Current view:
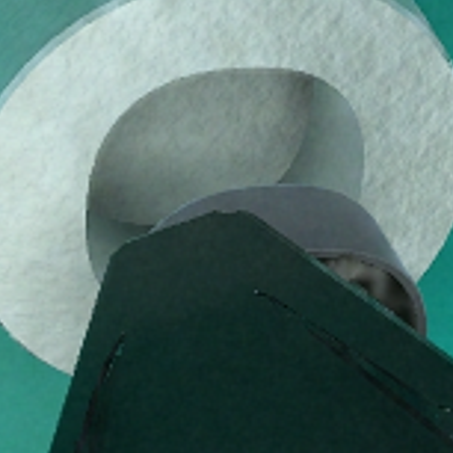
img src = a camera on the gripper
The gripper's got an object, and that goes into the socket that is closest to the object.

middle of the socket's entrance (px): (226, 202)
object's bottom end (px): (249, 303)
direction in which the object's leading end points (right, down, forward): [-0.28, -0.65, 0.71]
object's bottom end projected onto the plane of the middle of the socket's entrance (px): (216, 222)
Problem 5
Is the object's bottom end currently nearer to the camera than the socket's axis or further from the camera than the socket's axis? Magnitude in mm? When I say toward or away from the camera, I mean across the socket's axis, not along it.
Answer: further, 1.7 mm
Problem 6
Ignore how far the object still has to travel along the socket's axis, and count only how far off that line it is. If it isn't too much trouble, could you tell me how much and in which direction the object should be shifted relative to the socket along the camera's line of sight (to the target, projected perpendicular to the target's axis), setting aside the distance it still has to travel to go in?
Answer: 1.7 mm toward the camera
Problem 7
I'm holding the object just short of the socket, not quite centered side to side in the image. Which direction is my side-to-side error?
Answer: Leftward.
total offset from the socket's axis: 2.2 mm
